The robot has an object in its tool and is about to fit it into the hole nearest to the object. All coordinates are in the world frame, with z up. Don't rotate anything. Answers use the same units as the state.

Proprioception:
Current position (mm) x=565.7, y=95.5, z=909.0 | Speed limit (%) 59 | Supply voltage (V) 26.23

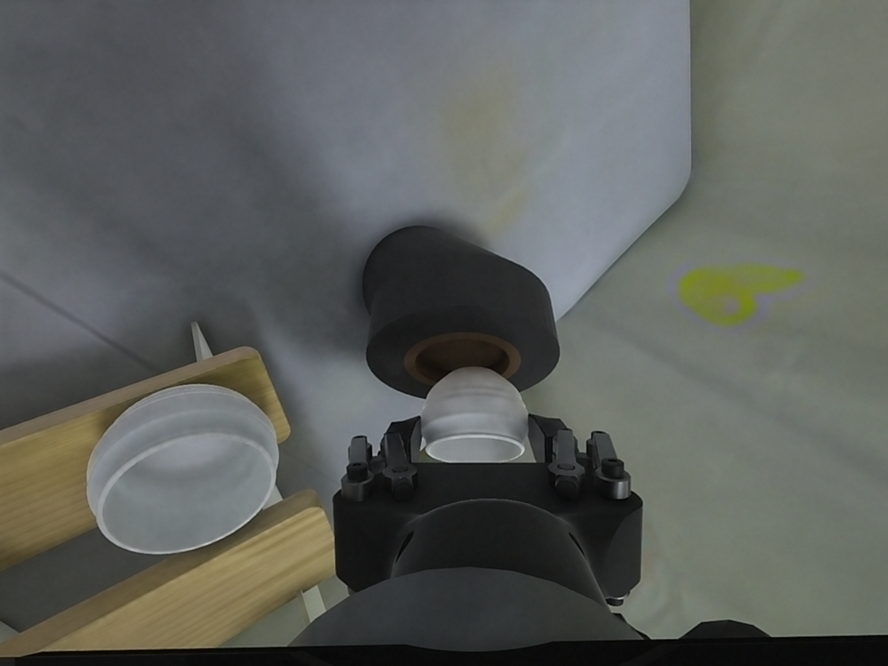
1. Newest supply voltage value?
26.23 V
